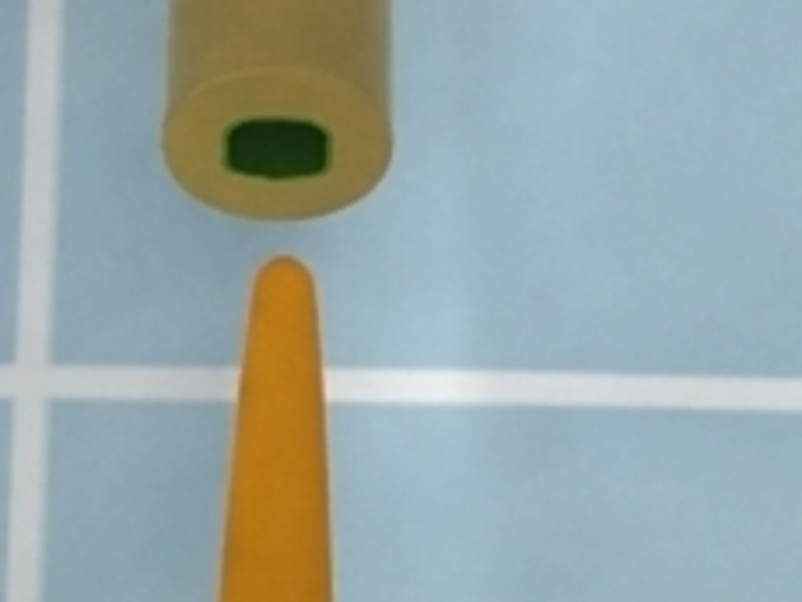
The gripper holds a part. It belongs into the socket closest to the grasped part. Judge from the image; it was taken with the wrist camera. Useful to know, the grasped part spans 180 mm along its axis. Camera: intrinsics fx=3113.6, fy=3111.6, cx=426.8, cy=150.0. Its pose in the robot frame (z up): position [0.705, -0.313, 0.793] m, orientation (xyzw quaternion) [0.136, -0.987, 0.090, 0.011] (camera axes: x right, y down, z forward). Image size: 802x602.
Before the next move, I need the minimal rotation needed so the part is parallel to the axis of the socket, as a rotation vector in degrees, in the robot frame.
[1, 0, 0]
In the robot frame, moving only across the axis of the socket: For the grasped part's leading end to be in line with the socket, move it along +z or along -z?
+z
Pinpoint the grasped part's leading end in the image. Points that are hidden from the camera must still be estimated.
(284, 260)
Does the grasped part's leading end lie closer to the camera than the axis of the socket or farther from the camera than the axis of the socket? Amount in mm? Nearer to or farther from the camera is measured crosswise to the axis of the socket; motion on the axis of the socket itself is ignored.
1.0 mm farther
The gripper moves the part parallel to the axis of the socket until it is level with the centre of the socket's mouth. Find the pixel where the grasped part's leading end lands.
(286, 159)
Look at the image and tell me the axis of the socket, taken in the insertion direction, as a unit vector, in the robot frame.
[0.22, -0.84, -0.50]
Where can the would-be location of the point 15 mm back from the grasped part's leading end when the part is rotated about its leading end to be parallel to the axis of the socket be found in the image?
(281, 444)
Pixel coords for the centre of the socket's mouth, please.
(277, 150)
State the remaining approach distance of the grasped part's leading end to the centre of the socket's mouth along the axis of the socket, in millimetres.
8.9 mm
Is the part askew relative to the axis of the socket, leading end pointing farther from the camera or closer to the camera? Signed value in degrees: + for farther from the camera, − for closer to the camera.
-1
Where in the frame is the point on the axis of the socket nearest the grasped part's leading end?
(275, 251)
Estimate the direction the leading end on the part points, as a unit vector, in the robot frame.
[0.22, -0.85, -0.49]
